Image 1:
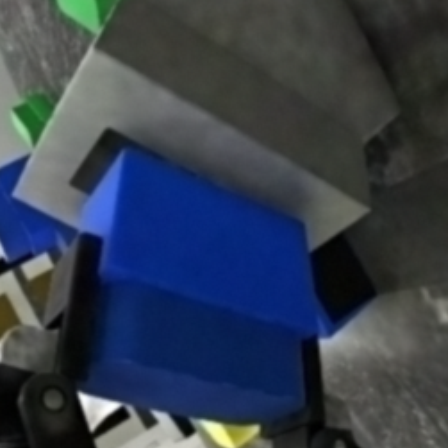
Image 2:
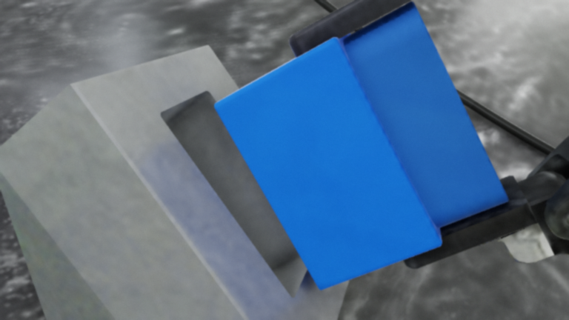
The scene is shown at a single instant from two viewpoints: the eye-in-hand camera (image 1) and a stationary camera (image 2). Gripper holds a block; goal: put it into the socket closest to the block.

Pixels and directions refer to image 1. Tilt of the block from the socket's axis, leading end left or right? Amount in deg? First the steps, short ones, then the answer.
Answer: Leading end at [195, 216]
50 mm back along its center line: [191, 369]
If it were straight, that would be at [167, 366]
The difference has a component of 24.6 px right
At about 3.94 px/mm, that's 24.6 / 3.94 = 6.2 mm
Its back end leans asin(6.2 / 50) = 7° that way, so its leading end points left
Final answer: 7° left

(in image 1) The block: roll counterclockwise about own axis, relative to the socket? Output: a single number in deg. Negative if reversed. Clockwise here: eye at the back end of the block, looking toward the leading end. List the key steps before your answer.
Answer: Across its leading end, its midline runs from [102, 178] to [276, 247]
Matched to the socket, that would run from [102, 177] to [275, 248]
So it's rolled about 1° counterclockwise
Final answer: 1

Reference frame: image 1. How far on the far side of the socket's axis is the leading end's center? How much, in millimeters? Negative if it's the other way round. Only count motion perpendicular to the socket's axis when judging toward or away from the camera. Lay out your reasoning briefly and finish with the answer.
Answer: Image 1: leading end at [195, 216], socket at [174, 203]
Image 2: leading end at [280, 183], socket at [247, 187]
Let g be the gap along the axis, d the offset away from image 1's camera, and s the offset to the right in image 1
s ≈ 7.5 mm
In image 1 it looks 2.4 mm out along the axis: 0.77 g + 0.64 d - 0.02 s = 2.4
In image 2 it looks 9.6 mm out along the axis: 0.87 g - 0.41 d + 0.26 s = 9.6
Solving: g = 6.8 mm, d = -4.2 mm
Final answer: -4.2
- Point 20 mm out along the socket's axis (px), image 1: [162, 253]
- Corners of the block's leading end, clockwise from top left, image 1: [125, 145], [306, 222], [248, 269], [82, 207]
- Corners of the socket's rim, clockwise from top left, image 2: [158, 113], [208, 89], [318, 246], [293, 300]
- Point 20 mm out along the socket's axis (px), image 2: [299, 155]
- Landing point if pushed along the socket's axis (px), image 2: [264, 192]
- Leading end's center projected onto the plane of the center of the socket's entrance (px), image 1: [198, 199]
